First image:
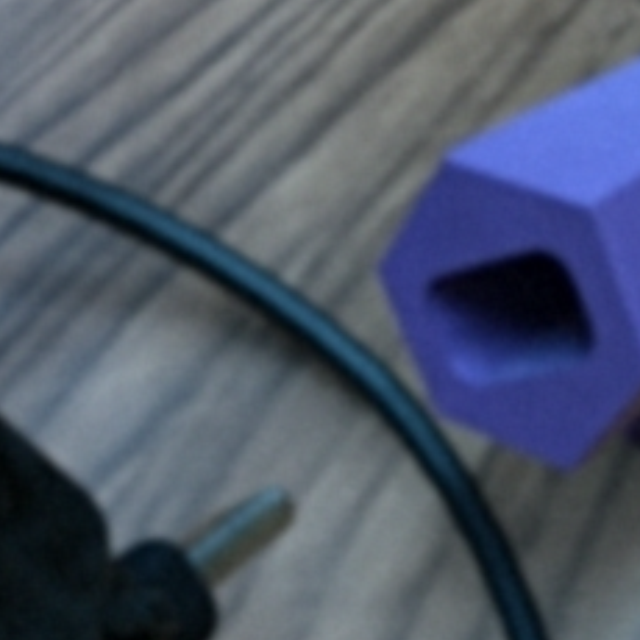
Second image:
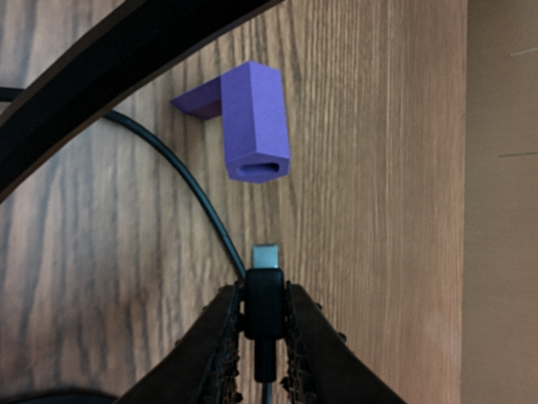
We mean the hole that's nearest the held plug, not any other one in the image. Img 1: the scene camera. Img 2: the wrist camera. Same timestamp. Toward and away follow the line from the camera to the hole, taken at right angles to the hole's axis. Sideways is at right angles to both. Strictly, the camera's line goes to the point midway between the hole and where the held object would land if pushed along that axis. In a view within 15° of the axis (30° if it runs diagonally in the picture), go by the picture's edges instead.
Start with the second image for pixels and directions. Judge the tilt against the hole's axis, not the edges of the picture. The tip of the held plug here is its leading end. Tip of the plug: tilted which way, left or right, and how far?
4° to the right

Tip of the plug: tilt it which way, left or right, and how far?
4° to the left

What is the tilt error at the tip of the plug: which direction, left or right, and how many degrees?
Right, 4°
